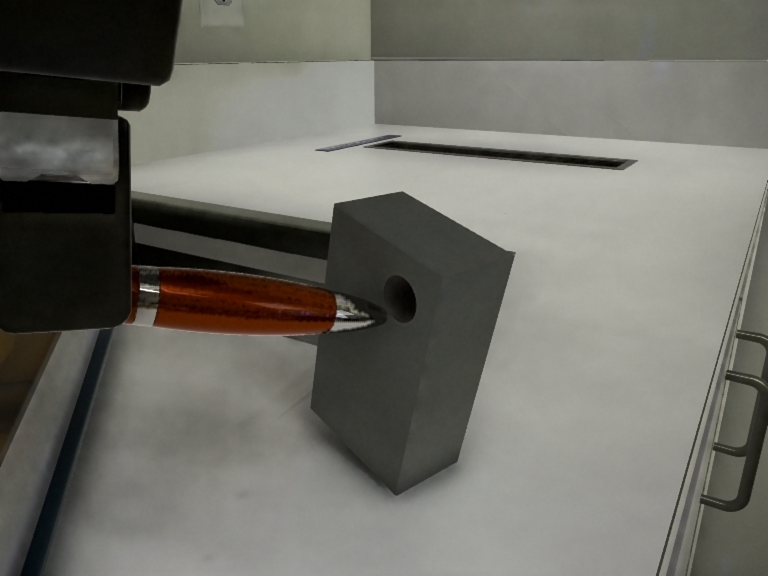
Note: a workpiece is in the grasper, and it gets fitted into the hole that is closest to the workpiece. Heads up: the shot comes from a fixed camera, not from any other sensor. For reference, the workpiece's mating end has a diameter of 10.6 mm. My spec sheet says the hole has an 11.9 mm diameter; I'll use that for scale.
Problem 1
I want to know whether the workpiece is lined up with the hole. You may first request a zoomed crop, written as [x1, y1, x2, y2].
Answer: [220, 200, 460, 440]
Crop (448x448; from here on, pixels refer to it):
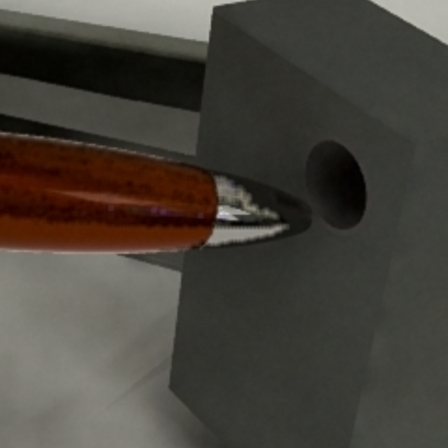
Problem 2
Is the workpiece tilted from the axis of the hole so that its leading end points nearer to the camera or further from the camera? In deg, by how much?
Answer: 5° nearer
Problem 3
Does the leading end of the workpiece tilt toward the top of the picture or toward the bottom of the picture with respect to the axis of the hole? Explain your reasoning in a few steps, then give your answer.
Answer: Leading end at (306, 217)
30 mm back along its center line: (83, 198)
If it were straight, that would be at (106, 284)
The difference has a component of 89.0 px toward the top of the picture
At about 8.7 px/mm, that's 89.0 / 8.7 = 10.2 mm
Its tail end leans asin(10.2 / 30) = 20° that way, so its leading end points toward the bottom of the picture
Answer: Down
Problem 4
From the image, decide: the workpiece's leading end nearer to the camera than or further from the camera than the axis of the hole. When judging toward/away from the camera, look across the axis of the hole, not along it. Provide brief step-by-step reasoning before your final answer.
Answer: Leading end at (306, 217), hole at (335, 185)
Gap along the axis ≈ 3.3 mm
Pushed straight in, it lands at (326, 211)
Its miss has a component of 16.7 px further from the camera
Scale that way ≈ 4.79 px/mm
Offset = 16.7 / 4.79 = 3.5 mm
Answer: Further
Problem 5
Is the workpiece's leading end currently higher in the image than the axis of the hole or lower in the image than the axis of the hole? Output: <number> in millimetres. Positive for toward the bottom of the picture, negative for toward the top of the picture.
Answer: 2.8
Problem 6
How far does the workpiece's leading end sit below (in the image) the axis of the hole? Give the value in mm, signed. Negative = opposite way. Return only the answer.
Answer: 2.8
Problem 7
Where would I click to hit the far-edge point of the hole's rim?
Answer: (308, 194)
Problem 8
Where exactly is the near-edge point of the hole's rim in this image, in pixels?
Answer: (363, 175)
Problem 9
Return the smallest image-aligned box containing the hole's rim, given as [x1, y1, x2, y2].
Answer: [305, 140, 366, 229]
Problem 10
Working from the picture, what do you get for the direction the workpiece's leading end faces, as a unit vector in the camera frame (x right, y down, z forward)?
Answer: [0.87, 0.09, 0.49]
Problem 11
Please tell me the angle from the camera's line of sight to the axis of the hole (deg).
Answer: 51
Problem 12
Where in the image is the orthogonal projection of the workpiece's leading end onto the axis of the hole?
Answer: (315, 191)
